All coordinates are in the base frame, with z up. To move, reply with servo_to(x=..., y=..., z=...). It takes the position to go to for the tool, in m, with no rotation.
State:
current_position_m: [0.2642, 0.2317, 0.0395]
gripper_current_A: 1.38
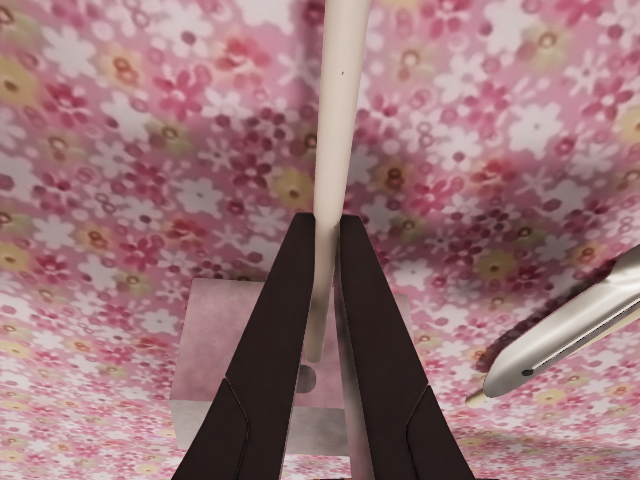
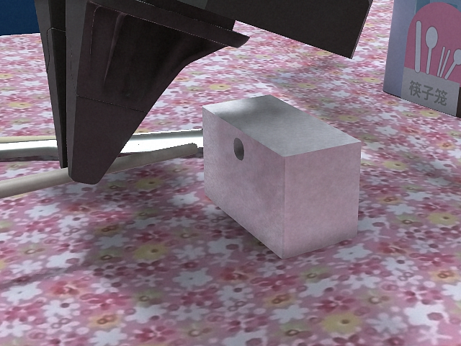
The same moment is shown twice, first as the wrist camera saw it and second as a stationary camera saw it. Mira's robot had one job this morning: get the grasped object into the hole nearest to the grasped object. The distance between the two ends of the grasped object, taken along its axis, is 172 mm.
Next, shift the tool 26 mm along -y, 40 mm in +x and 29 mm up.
servo_to(x=0.3042, y=0.2057, z=0.0685)
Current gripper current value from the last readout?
1.38 A
